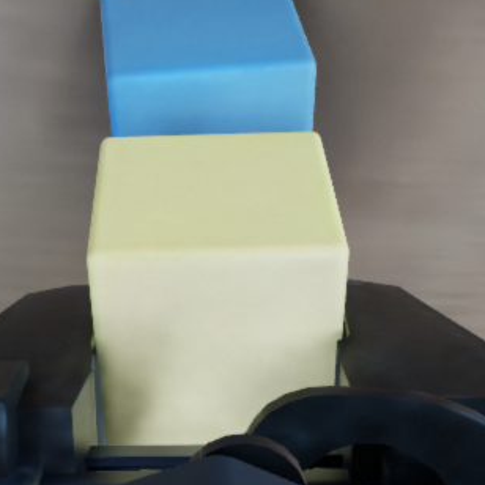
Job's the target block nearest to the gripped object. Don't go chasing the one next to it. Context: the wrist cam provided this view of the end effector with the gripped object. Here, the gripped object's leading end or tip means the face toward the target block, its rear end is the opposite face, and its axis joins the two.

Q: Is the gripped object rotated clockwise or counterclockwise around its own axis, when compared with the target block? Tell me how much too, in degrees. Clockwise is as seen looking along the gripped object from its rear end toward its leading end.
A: clockwise, 0.6°
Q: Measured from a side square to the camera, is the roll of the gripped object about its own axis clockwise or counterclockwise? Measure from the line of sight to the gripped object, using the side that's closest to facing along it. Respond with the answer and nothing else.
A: clockwise
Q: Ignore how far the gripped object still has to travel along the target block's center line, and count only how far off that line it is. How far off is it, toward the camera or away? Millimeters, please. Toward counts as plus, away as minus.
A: -3 mm
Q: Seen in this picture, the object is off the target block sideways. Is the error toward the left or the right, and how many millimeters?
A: Toward the left, 3 mm
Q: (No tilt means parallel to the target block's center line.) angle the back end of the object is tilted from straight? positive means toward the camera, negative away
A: +7.3°
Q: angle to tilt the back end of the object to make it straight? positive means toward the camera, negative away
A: -7.3°
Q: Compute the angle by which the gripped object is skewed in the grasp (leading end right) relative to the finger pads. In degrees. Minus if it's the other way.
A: -1.4
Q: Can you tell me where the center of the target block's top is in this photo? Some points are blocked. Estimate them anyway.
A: (215, 241)
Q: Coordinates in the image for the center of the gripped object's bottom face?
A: (212, 317)
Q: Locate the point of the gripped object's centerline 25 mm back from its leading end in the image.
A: (218, 432)
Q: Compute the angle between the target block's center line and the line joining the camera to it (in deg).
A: 39.8°
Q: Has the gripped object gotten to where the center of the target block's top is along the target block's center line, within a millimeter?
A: no
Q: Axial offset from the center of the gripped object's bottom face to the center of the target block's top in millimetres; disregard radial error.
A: 14 mm
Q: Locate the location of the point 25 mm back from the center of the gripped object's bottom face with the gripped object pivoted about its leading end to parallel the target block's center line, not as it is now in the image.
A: (234, 446)
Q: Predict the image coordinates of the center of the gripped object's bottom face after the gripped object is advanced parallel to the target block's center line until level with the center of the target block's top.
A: (202, 257)
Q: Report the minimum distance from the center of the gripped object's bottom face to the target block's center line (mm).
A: 4 mm
